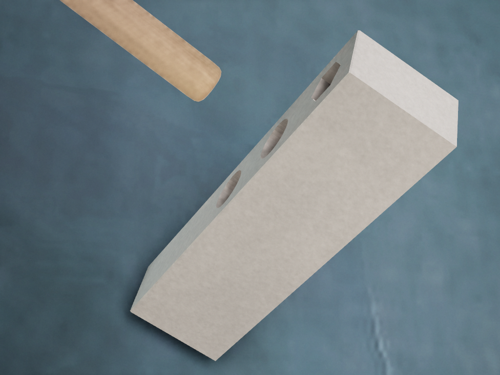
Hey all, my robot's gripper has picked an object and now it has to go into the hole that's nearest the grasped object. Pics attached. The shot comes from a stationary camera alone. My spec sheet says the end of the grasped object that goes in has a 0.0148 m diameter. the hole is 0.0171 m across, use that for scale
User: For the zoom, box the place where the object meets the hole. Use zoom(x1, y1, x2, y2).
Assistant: zoom(70, 0, 340, 270)
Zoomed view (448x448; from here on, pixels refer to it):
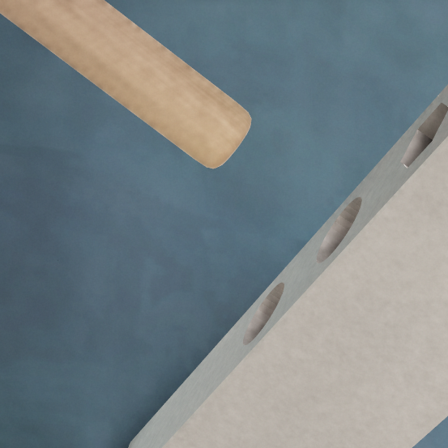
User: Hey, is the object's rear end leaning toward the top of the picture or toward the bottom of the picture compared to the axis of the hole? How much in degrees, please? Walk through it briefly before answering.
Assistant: Leading end at [234, 145]
30 mm back along its center line: [118, 56]
If it were straight, that would be at [112, 64]
The difference has a component of 9.4 px toward the top of the picture
At about 4.91 px/mm, that's 9.4 / 4.91 = 1.9 mm
Its rear end leans asin(1.9 / 30) = 4° that way, so its leading end points toward the bottom of the picture
Answer: up, 4 deg
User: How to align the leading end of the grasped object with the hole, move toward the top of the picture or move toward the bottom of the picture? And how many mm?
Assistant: down, 2.9 mm
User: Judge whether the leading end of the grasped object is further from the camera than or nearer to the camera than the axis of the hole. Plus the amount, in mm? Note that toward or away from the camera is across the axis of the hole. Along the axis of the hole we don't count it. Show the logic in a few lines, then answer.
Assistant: Leading end at [234, 145], hole at [338, 230]
Gap along the axis ≈ 29.7 mm
Pushed straight in, it lands at [350, 221]
Its miss has a component of 5.3 px nearer to the camera
Scale that way ≈ 0.99 px/mm
Offset = 5.3 / 0.99 = 5.4 mm
Answer: nearer, 5.4 mm
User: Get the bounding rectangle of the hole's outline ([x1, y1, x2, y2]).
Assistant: [316, 197, 361, 263]
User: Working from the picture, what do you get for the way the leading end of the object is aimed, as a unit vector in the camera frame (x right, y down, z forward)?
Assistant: [0.78, 0.57, 0.25]
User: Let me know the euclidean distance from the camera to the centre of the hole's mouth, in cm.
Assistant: 31.3 cm
